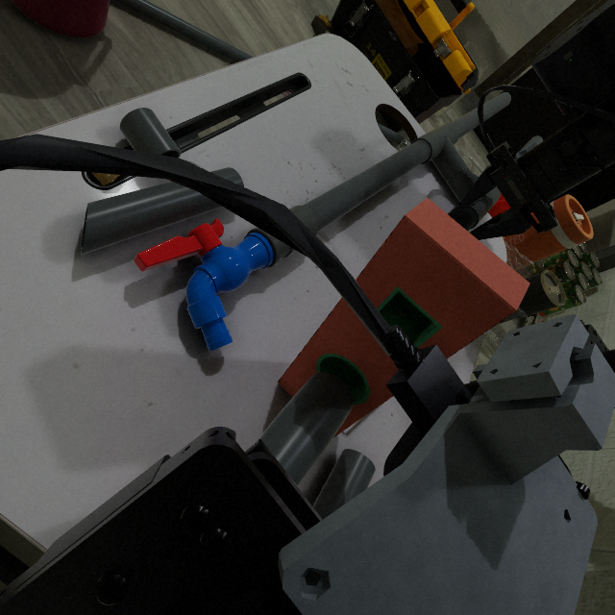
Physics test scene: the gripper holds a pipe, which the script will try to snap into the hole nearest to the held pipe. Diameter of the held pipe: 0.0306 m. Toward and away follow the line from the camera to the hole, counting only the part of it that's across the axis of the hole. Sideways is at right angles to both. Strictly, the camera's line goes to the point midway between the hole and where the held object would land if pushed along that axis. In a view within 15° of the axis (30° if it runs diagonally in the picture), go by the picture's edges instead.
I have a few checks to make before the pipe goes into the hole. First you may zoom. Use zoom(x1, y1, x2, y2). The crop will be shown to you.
zoom(240, 320, 390, 470)
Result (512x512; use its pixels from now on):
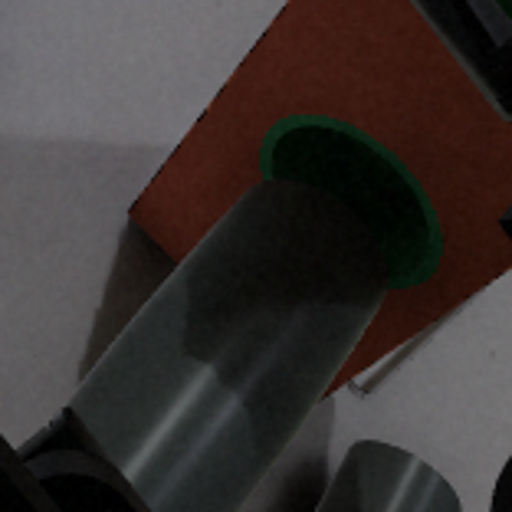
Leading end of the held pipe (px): (311, 249)
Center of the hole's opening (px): (347, 203)
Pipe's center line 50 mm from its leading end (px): (147, 462)
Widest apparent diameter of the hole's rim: 190 px
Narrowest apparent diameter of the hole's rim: 110 px
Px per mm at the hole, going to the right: 5.8
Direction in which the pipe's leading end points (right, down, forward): [0.52, -0.46, 0.72]
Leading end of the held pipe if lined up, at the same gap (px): (321, 232)
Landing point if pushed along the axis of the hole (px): (336, 220)

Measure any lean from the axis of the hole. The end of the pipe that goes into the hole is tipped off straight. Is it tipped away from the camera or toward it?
away

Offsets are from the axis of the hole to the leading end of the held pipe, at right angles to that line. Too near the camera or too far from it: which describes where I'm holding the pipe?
Too far from it.

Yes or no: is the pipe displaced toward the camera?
No

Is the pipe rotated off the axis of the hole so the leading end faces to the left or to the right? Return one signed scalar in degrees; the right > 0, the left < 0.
-3
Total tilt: 6 degrees
